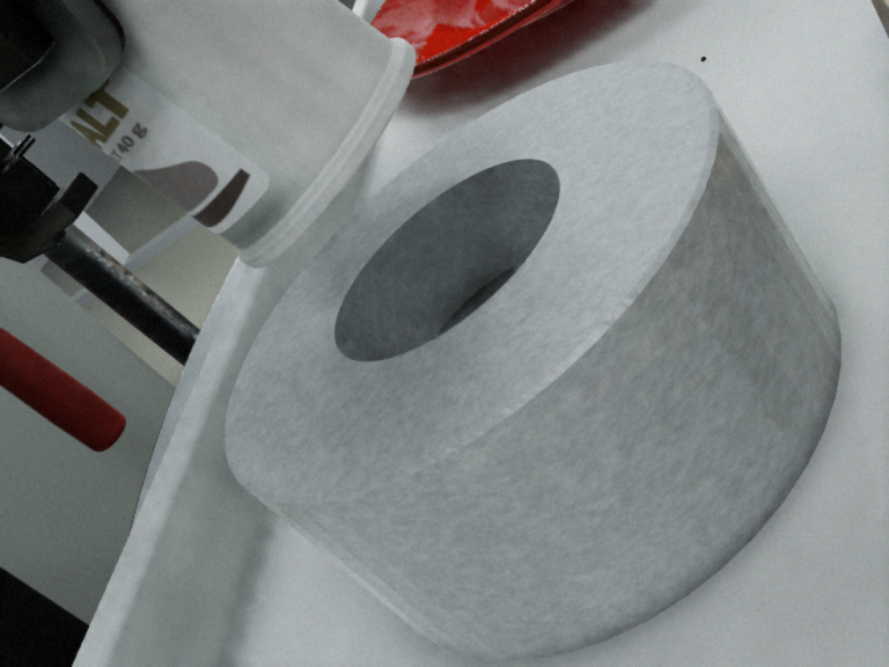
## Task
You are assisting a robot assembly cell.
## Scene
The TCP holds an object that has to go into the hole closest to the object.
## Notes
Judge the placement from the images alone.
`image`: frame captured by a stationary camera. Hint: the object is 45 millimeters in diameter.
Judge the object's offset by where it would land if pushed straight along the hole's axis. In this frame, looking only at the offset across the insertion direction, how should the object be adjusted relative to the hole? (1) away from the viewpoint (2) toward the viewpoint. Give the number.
2
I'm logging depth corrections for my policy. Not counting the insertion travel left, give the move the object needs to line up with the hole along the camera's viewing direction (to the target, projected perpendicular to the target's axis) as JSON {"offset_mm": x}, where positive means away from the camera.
{"offset_mm": -10.3}
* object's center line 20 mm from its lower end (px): (229, 81)
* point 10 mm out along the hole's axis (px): (404, 212)
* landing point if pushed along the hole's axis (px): (411, 250)
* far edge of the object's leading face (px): (316, 137)
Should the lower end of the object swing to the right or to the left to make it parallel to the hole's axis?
left
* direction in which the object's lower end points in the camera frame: [0.75, 0.53, 0.40]
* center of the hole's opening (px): (441, 255)
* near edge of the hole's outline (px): (484, 302)
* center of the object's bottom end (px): (330, 157)
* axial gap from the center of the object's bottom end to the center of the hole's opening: 22.1 mm
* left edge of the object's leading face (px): (250, 264)
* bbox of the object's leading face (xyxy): [250, 47, 417, 269]
